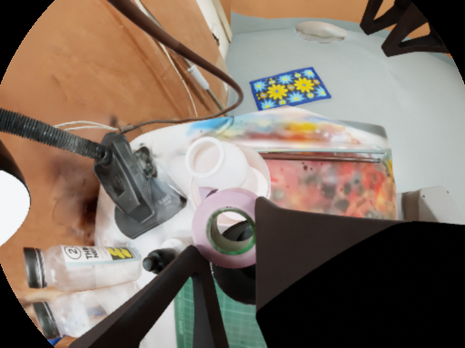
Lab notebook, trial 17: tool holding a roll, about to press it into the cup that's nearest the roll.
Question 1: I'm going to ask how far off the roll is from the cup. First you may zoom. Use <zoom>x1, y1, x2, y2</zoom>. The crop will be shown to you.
<zoom>160, 98, 410, 348</zoom>
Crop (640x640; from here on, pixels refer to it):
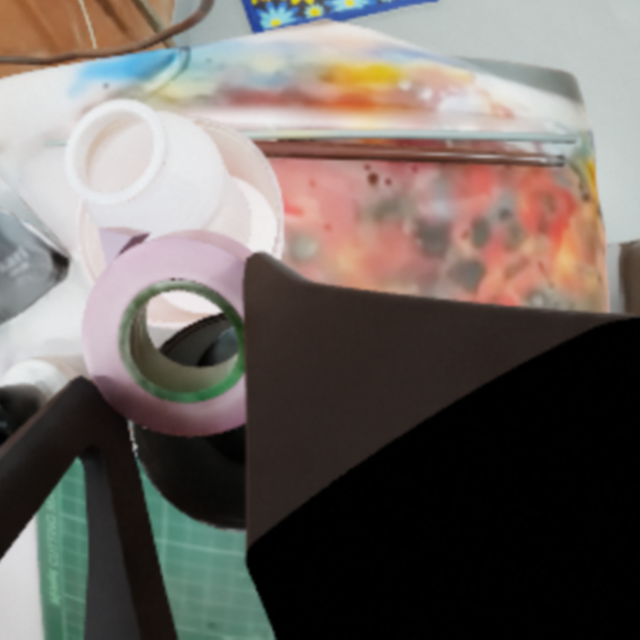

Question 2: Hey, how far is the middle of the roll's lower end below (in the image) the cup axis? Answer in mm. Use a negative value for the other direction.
-30

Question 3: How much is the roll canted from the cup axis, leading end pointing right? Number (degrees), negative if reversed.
-3

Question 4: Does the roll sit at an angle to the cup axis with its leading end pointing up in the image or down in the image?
up

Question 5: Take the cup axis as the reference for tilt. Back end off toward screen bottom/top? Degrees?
Toward screen bottom, 14°

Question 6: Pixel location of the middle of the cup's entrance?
(244, 428)

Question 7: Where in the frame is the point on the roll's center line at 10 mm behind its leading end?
(186, 332)

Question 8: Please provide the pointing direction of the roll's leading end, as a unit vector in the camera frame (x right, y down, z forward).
[0.22, 0.03, 0.98]

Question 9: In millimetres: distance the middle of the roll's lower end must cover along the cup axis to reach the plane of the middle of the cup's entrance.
18 mm

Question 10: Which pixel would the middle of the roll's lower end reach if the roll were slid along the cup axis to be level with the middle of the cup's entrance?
(213, 320)
